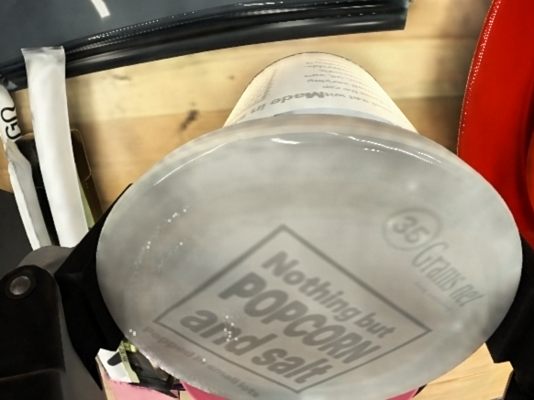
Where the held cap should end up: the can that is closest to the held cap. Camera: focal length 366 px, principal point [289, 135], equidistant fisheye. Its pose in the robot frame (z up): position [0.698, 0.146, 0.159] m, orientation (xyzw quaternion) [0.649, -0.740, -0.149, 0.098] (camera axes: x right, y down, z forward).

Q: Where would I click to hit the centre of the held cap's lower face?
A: [308, 302]
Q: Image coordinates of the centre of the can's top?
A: [320, 247]
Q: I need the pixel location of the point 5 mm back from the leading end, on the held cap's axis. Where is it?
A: [308, 323]
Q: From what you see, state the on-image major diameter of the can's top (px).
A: 280
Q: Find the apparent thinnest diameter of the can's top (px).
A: 227
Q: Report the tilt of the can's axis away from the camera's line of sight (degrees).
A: 38
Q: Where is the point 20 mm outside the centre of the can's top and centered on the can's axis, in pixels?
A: [322, 303]
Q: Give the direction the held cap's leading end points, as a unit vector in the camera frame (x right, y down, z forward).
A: [0.04, -0.43, 0.90]
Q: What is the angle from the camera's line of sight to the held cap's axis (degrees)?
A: 52
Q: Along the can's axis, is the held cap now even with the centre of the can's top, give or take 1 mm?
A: No
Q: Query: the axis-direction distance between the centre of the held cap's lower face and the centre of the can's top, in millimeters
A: 26.0
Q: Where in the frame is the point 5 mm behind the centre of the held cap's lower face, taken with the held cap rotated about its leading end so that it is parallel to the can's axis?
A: [308, 321]
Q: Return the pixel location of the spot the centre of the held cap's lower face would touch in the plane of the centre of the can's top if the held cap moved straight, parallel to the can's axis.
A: [309, 226]
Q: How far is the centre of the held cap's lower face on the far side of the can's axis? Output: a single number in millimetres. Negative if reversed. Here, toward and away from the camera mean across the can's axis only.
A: -6.7
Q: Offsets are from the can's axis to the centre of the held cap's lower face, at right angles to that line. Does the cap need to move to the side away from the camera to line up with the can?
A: Yes
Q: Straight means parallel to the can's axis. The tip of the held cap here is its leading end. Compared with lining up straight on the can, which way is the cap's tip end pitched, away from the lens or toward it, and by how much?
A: Toward the lens, 5°
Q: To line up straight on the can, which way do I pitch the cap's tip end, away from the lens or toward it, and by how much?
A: Away from the lens, 5°
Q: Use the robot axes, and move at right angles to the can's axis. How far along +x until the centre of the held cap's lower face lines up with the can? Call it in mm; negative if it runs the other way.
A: -7.0
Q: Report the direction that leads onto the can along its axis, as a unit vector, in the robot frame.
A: [0.00, 0.00, -1.00]
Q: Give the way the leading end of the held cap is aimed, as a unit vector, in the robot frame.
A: [0.09, 0.00, -1.00]
